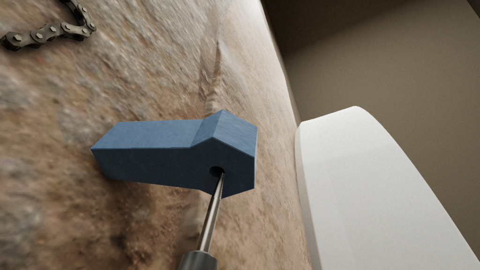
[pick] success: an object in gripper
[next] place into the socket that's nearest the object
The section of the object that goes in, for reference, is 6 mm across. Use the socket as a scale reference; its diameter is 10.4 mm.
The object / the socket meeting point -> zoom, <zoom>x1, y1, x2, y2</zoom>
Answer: <zoom>160, 140, 260, 240</zoom>
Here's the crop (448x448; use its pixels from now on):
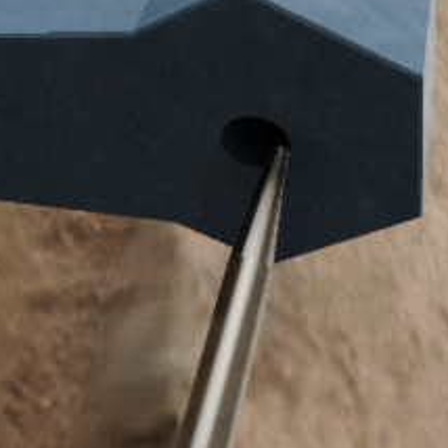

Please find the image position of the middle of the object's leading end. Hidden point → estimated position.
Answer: (279, 150)

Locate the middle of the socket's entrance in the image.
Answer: (255, 142)

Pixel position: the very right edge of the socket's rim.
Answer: (290, 152)

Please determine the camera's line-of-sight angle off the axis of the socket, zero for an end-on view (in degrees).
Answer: 47 degrees

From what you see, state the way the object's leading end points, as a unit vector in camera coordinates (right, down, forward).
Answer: [0.12, -0.60, 0.79]

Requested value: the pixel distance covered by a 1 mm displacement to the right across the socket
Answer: 6.9

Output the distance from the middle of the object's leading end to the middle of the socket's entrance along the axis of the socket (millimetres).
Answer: 0.6 mm

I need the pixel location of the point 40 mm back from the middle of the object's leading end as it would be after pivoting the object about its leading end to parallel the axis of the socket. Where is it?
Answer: (213, 413)

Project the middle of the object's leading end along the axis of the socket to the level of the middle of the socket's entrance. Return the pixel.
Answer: (280, 147)

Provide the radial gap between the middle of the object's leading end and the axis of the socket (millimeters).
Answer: 3.7 mm
